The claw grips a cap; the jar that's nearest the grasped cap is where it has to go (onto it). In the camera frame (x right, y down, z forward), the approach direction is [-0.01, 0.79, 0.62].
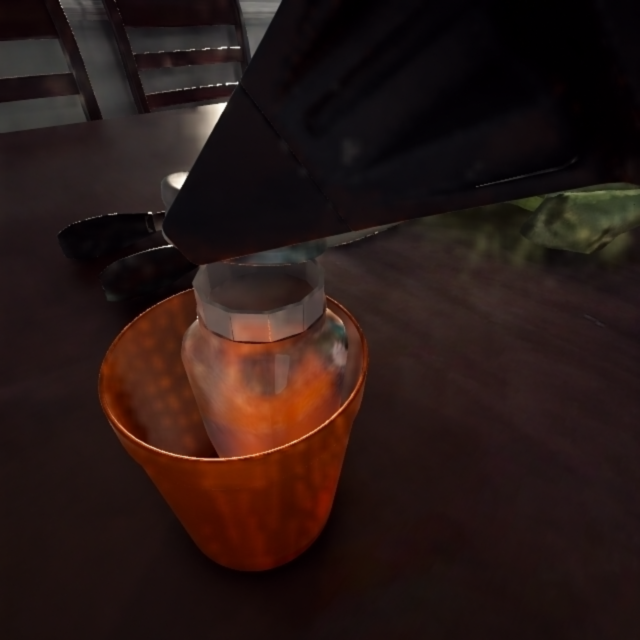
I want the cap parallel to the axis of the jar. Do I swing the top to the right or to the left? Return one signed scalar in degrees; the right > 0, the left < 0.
-9
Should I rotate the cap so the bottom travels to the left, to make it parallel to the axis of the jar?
no
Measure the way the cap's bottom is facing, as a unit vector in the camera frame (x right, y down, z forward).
[-0.13, 0.87, 0.47]
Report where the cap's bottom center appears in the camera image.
[248, 236]
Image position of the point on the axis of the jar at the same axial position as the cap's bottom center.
[257, 241]
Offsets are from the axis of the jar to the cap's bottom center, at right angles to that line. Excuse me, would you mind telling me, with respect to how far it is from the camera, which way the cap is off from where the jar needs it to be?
Too far from the camera
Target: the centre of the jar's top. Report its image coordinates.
[260, 275]
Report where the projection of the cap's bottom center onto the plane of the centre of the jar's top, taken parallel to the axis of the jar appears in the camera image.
[251, 270]
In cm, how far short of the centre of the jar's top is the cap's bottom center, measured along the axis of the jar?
1.04 cm
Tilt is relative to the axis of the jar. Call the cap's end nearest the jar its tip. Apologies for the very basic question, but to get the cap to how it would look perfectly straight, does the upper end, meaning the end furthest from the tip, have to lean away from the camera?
No
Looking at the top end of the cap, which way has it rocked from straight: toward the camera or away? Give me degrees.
Away from the camera, 9°
